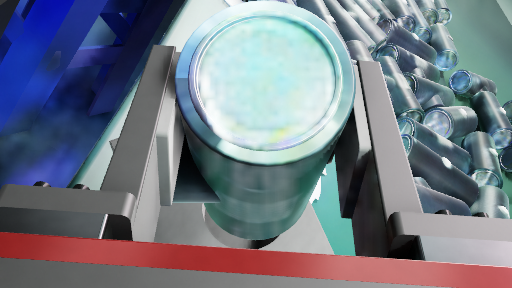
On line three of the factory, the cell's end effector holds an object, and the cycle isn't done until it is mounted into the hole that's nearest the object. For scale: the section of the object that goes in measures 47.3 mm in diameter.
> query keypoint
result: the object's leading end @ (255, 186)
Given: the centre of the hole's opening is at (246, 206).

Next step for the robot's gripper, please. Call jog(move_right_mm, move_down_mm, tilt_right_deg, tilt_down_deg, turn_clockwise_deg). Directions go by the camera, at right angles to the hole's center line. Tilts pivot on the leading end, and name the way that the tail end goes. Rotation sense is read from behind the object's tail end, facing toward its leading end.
jog(-2.5, -7.5, 1, 0, 0)
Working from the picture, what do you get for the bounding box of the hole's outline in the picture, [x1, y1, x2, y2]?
[202, 165, 289, 250]
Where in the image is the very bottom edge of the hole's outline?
(245, 250)
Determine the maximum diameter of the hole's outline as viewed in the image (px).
87 px
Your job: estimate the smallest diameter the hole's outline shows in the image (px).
85 px
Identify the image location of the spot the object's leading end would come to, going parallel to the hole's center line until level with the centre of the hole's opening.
(250, 220)
